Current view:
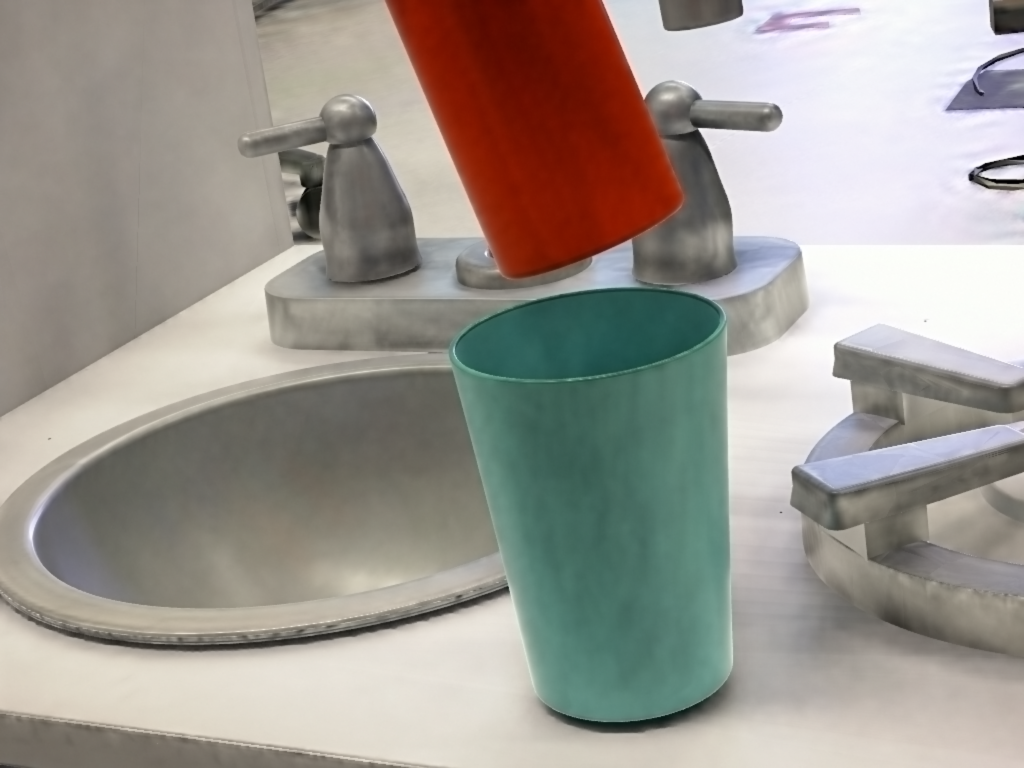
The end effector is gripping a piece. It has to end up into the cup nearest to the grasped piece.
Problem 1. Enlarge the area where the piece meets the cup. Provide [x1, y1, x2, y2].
[320, 0, 840, 520]
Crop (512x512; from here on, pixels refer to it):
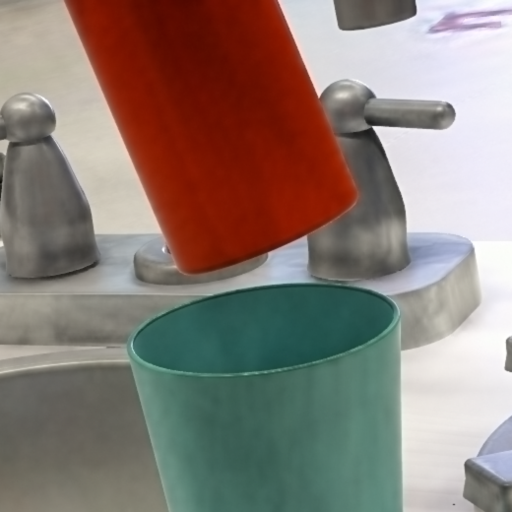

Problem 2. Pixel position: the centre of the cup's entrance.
(262, 326)

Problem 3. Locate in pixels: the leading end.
(270, 236)

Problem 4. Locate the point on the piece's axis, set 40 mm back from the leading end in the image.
(182, 28)

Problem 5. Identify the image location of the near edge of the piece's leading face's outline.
(269, 253)

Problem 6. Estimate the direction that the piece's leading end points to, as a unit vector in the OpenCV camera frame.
[0.39, 0.90, 0.19]

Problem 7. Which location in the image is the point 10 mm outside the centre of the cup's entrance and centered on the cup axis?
(255, 272)

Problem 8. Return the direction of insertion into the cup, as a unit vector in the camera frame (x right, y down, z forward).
[0.14, 0.93, 0.33]

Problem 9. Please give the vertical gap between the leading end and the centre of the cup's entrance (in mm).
13.3 mm

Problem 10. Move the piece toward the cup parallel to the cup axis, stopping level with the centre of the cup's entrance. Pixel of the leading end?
(279, 307)

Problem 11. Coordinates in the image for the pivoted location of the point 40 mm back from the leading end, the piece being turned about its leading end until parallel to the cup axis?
(240, 15)

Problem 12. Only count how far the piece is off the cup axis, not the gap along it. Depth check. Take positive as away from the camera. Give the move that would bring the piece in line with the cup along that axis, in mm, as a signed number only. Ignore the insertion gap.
-9.9

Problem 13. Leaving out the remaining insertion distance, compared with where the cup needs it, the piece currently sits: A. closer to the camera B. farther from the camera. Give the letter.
B

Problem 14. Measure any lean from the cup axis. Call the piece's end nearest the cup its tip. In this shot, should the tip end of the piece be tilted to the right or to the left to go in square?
It should be tilted to the left.

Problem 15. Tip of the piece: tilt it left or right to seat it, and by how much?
Left by 15°

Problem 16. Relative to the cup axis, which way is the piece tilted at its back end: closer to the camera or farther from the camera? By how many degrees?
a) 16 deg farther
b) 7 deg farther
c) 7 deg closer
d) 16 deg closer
b
